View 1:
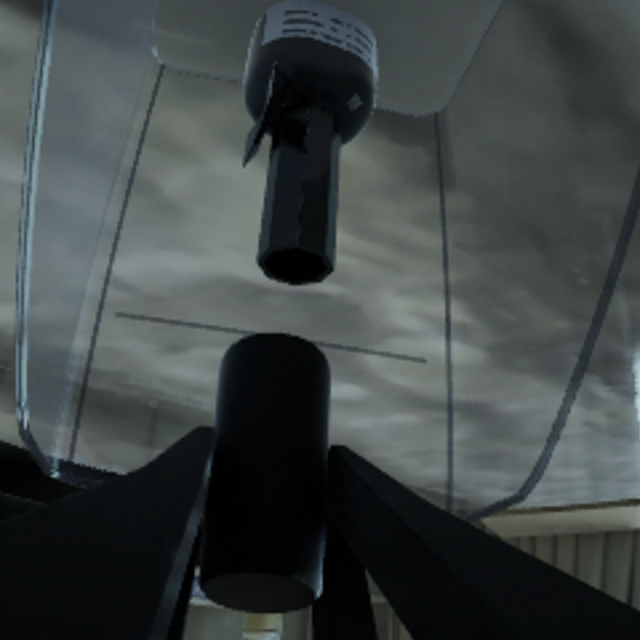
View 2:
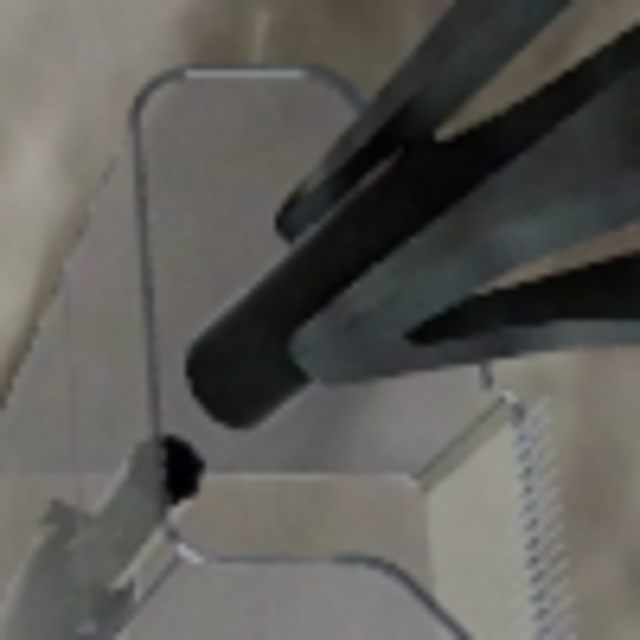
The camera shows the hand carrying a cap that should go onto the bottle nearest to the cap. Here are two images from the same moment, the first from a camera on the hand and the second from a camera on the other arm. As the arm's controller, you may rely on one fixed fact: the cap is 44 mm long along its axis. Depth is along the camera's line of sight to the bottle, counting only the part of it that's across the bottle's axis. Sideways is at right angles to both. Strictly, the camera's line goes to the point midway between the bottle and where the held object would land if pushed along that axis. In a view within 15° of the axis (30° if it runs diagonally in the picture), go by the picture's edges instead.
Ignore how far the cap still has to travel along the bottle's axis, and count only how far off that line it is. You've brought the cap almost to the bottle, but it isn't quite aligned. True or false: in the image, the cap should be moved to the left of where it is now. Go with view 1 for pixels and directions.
False
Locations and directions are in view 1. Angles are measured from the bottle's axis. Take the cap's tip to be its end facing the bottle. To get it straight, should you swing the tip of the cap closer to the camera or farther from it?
closer
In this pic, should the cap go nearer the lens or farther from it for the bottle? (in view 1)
Farther
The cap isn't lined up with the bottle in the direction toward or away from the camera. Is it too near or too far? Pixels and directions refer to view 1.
Too near
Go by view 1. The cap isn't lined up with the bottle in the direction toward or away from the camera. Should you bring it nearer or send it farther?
Farther
